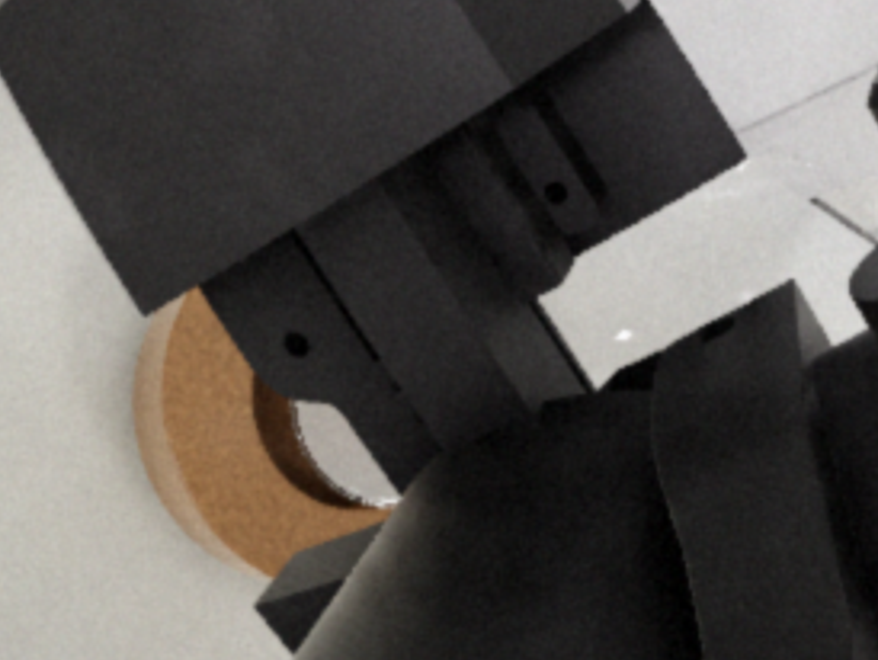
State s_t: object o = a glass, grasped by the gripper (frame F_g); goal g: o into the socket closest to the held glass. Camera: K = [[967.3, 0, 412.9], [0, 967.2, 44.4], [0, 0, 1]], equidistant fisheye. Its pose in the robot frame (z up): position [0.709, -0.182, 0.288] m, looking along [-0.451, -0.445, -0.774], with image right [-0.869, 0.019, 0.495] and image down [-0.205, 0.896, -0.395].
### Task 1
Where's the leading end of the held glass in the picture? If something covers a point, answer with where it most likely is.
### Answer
[385, 404]
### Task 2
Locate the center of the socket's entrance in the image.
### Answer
[358, 398]
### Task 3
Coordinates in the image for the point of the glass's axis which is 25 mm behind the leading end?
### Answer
[433, 394]
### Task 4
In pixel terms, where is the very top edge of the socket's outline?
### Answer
[338, 288]
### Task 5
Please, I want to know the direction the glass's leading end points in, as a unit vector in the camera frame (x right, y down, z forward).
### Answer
[-0.49, 0.40, 0.77]
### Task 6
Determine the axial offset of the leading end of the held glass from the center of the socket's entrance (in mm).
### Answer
0
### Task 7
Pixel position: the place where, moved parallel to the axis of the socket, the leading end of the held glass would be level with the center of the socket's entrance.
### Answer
[384, 404]
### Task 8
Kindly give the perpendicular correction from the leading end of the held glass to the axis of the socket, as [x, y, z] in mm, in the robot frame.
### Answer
[7.7, -1.3, 0.0]
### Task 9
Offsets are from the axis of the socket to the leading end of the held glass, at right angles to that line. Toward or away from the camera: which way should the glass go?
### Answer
Toward the camera
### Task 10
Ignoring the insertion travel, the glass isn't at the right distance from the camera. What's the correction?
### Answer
Bring it closer to the camera.
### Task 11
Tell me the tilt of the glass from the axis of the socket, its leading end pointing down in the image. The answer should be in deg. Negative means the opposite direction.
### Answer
0
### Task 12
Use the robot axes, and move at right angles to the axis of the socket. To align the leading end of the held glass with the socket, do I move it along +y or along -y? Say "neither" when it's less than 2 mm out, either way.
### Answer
neither
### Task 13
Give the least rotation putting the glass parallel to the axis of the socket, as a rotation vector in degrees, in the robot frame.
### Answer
[0, 0, 0]
